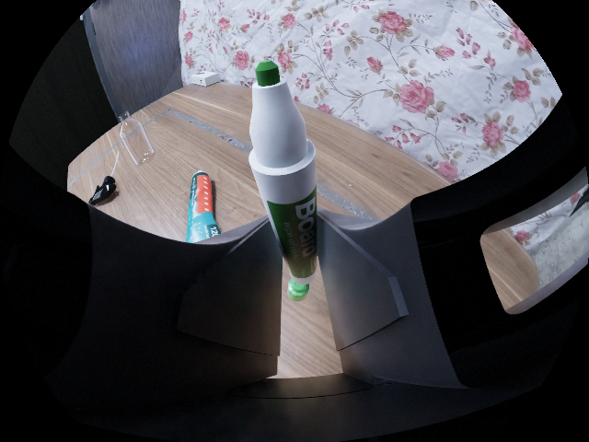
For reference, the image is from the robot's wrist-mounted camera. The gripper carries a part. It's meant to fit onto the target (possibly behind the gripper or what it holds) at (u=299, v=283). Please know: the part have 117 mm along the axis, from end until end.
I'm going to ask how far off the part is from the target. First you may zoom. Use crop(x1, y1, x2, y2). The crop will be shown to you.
crop(250, 230, 350, 330)
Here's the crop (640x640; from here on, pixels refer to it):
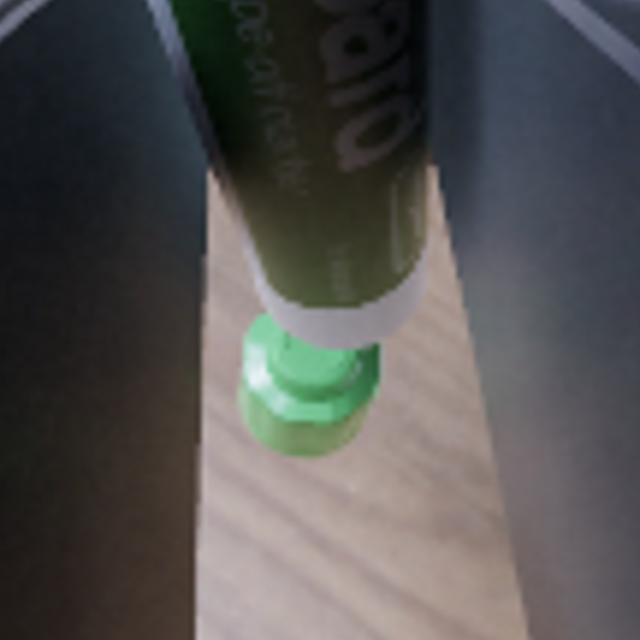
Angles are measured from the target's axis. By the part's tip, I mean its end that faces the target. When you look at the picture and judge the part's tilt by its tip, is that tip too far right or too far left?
The tip is too far right.
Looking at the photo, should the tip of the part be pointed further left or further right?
It should be pointed further left.
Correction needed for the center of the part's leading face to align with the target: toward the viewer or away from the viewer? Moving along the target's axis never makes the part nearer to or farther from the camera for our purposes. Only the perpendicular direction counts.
toward
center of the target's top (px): [317, 342]
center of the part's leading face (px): [342, 269]
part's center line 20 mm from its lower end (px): [328, 194]
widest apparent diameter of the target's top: 94 px
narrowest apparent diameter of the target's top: 88 px
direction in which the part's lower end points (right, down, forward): [0.10, 0.55, 0.83]
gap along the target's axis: 2.05 cm
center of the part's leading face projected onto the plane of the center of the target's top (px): [329, 327]
